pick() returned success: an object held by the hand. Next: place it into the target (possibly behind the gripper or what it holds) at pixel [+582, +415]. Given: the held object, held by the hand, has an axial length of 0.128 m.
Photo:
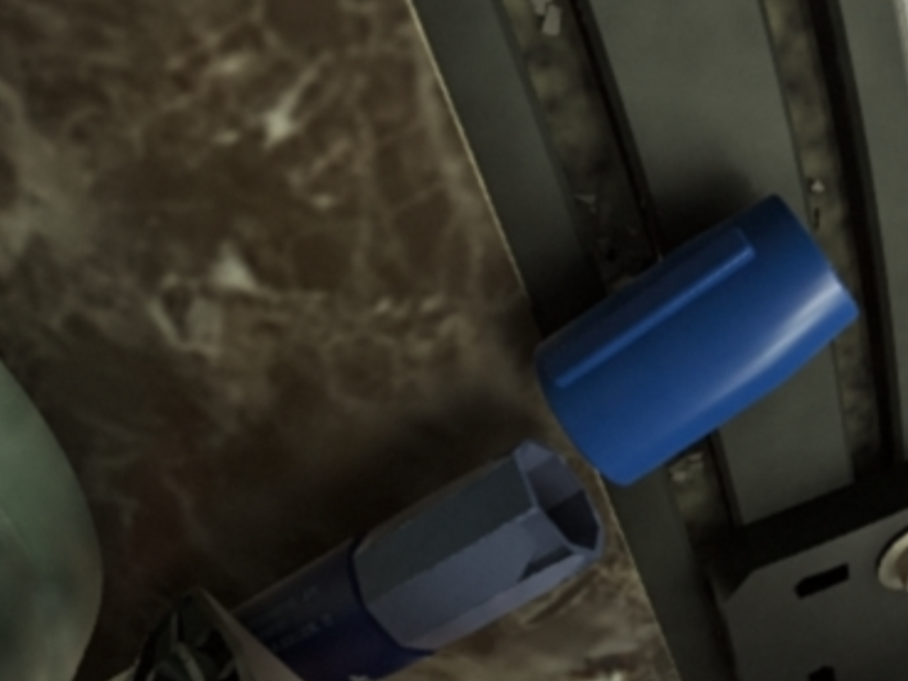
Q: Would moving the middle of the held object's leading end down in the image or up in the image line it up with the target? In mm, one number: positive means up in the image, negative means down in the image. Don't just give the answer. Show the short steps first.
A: Leading end at (562, 496), target at (582, 415)
Gap along the axis ≈ 7.2 mm
Pushed straight in, it lands at (609, 466)
Its miss has a component of 57.8 px down in the image
Scale that way ≈ 8.08 px/mm
Offset = 57.8 / 8.08 = 7.2 mm
Final answer: 7.2

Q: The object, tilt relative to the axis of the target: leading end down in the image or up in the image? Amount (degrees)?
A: 0°
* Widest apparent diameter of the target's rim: 152 px
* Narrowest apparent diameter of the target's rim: 42 px
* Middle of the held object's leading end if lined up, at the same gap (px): (537, 445)
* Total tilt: 2°
